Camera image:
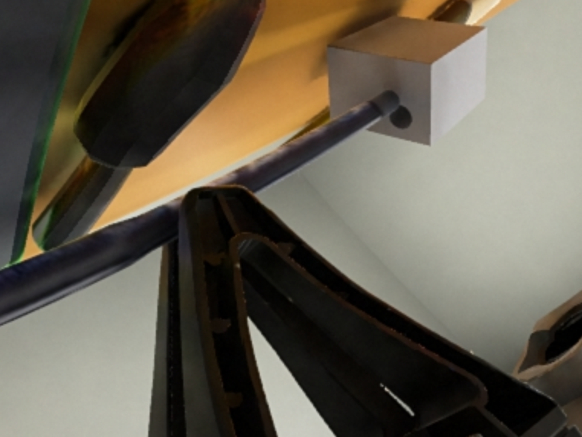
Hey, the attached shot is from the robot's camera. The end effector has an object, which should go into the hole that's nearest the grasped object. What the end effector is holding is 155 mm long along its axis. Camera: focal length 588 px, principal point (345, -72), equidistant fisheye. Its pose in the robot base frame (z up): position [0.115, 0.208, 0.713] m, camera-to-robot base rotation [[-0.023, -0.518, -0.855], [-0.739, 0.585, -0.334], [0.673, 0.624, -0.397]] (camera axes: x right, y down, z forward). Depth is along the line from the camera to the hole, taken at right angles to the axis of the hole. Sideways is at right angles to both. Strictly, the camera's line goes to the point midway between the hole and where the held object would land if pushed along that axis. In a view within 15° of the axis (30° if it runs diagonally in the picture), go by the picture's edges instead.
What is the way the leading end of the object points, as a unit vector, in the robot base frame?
[-0.74, -0.68, -0.01]
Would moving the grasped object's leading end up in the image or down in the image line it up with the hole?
down
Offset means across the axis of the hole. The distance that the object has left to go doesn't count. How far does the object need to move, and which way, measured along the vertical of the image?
6.2 mm toward the bottom
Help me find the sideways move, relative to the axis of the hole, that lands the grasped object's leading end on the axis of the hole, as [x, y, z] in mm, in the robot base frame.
[-2.5, 2.2, 5.6]
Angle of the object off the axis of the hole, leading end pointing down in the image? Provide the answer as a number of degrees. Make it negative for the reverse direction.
1
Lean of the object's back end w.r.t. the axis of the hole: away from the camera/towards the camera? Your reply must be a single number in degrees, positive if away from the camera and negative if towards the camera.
-7
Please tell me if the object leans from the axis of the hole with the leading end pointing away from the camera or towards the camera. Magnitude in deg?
7° away
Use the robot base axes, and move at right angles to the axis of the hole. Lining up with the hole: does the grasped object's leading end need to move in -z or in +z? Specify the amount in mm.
5.6 mm +z
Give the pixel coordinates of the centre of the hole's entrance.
(400, 116)
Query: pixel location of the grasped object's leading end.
(389, 100)
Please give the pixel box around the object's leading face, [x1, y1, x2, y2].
[379, 89, 399, 111]
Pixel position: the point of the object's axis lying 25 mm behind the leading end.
(349, 124)
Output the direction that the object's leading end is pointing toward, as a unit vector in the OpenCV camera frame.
[0.51, -0.02, 0.86]
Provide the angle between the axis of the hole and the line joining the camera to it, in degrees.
38
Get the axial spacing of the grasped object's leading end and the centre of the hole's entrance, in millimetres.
2.3
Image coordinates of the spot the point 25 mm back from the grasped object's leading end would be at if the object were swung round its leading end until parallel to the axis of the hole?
(343, 130)
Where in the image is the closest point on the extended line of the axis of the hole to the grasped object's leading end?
(396, 119)
